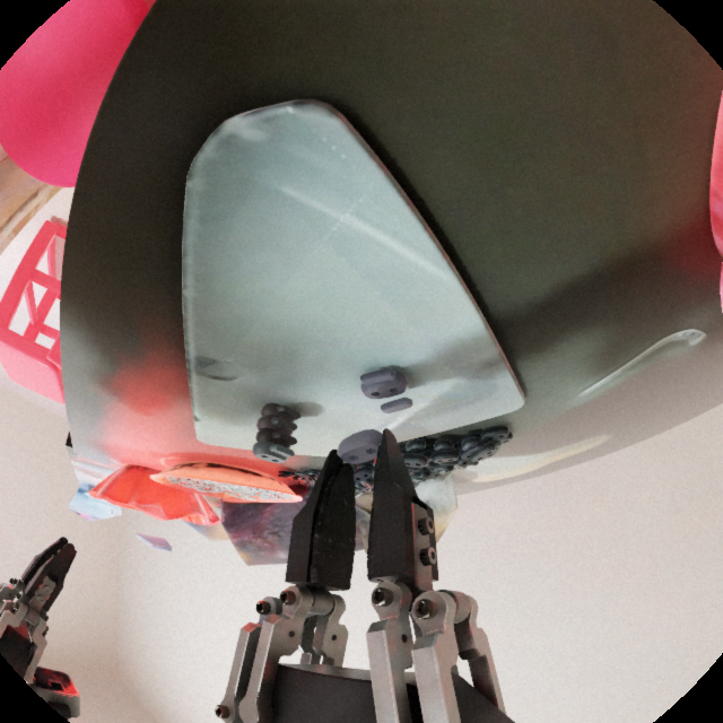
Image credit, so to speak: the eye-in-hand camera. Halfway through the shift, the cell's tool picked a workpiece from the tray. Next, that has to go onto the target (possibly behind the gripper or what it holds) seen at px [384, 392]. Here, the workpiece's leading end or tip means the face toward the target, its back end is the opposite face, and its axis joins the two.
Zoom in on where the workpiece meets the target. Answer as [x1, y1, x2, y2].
[290, 350, 440, 500]
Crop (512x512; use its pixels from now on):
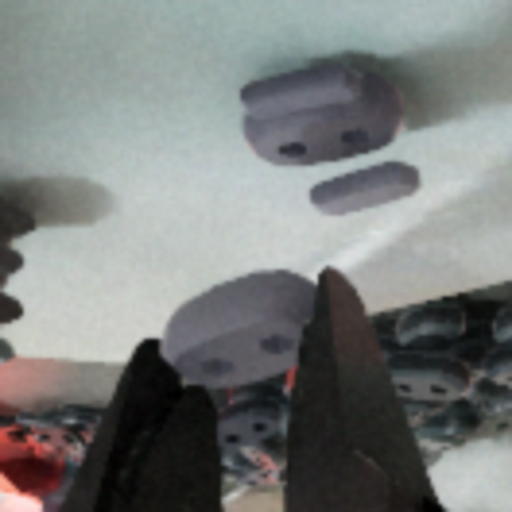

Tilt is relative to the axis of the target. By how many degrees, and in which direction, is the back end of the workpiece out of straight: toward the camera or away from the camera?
14°, toward the camera

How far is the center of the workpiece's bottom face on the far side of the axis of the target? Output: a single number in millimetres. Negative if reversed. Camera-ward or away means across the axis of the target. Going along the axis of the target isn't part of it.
-1.5
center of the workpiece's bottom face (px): (246, 306)
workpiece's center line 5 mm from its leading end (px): (246, 340)
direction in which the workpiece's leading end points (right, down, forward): [0.00, -0.69, 0.72]
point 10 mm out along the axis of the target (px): (327, 211)
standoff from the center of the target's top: 23.0 mm
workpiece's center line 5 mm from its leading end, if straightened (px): (247, 344)
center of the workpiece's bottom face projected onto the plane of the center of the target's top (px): (244, 140)
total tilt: 14°
